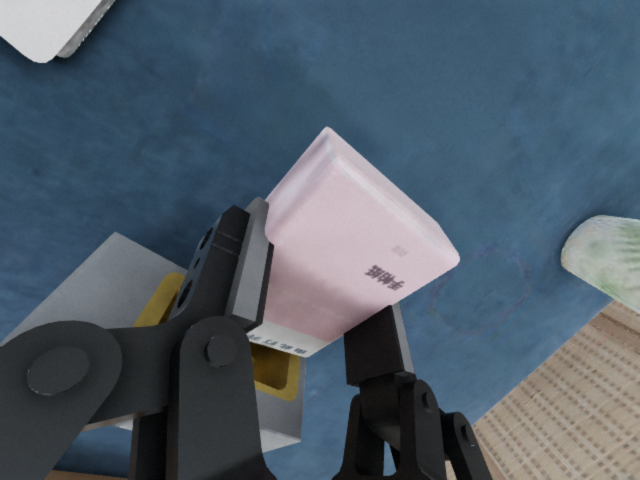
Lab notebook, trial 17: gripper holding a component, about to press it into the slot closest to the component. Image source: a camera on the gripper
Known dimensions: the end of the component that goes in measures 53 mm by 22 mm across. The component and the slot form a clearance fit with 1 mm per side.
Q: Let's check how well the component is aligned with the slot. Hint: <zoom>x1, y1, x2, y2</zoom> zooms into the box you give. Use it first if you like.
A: <zoom>70, 90, 460, 480</zoom>
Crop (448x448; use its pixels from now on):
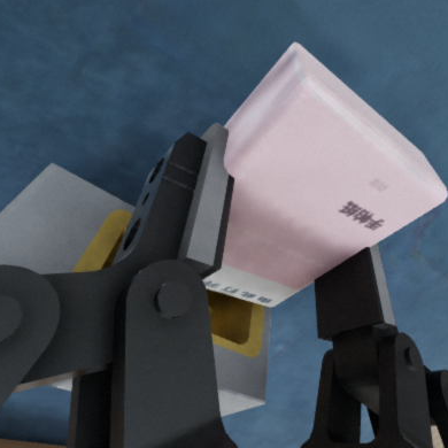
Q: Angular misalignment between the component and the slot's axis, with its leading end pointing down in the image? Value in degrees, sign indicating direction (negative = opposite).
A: 4
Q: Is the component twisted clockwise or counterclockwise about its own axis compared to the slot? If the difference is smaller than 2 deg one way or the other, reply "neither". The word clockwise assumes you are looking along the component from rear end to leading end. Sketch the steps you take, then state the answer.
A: Across its leading end, its midline runs from [143, 241] to [269, 283]
Matched to the slot, that would run from [146, 233] to [269, 290]
So it's rolled about 7° counterclockwise
Final answer: Counterclockwise
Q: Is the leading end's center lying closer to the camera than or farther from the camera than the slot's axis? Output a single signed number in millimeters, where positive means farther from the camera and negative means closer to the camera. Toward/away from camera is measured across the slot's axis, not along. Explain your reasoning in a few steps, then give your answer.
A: Leading end at [213, 264], slot at [189, 285]
Gap along the axis ≈ 6.5 mm
Pushed straight in, it lands at [203, 272]
Its miss has a component of 18.4 px farther from the camera
Scale that way ≈ 2.43 px/mm
Offset = 18.4 / 2.43 = 7.6 mm
Final answer: 7.6
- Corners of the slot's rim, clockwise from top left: [129, 219], [254, 284], [247, 347], [91, 285]
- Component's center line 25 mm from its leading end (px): [256, 227]
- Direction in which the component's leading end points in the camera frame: [-0.65, 0.61, 0.46]
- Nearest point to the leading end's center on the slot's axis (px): [200, 277]
